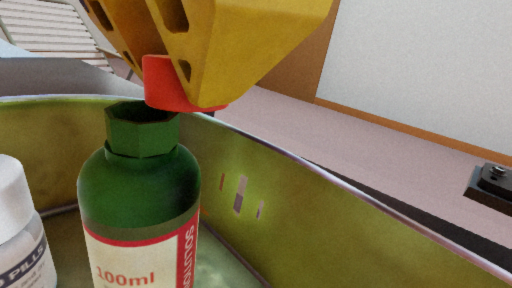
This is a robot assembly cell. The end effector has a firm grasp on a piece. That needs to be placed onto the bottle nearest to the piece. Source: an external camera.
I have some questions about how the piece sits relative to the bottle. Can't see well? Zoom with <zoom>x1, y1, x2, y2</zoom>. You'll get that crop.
<zoom>30, 28, 290, 288</zoom>
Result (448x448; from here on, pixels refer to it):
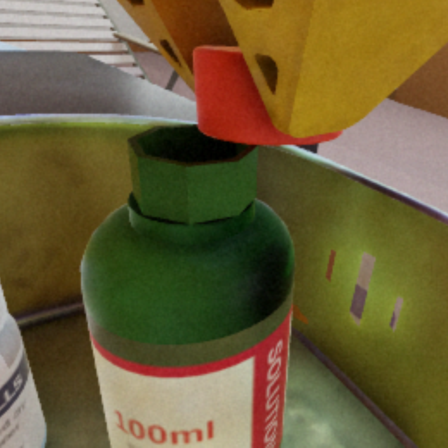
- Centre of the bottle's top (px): (195, 142)
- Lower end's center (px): (273, 129)
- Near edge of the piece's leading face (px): (279, 146)
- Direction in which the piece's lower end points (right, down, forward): [-0.08, 0.94, 0.34]
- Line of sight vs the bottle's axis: 70 deg
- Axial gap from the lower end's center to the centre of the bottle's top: 2.6 mm
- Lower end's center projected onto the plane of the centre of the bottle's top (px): (272, 142)
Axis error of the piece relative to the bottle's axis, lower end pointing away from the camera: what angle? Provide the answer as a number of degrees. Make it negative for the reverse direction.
-7
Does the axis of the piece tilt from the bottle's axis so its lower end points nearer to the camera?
Yes
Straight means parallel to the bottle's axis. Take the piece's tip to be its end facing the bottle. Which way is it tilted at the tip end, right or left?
right
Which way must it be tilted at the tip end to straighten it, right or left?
left
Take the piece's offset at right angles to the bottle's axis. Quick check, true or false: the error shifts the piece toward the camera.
False
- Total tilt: 7 deg
